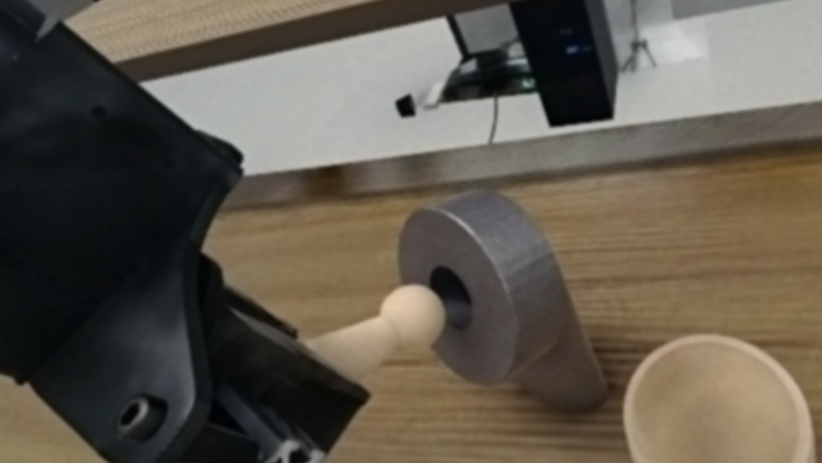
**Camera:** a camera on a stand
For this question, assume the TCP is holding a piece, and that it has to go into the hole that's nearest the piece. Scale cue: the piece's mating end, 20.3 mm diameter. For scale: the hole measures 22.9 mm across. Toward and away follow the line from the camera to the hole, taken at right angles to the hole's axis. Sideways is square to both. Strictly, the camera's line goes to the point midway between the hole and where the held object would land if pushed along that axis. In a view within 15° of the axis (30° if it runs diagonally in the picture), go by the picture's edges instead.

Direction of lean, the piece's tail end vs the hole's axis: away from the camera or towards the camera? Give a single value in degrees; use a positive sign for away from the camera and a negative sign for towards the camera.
-5

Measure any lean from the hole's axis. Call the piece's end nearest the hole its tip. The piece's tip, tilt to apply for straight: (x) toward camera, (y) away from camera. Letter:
x
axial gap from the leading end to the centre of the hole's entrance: 0.0056 m
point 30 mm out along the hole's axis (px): [370, 340]
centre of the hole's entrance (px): [450, 298]
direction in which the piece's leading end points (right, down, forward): [0.63, -0.26, 0.73]

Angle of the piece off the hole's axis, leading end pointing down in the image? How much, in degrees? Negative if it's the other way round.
-3

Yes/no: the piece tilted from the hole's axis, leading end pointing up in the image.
yes
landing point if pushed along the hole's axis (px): [449, 296]
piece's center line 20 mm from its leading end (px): [386, 333]
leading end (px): [436, 303]
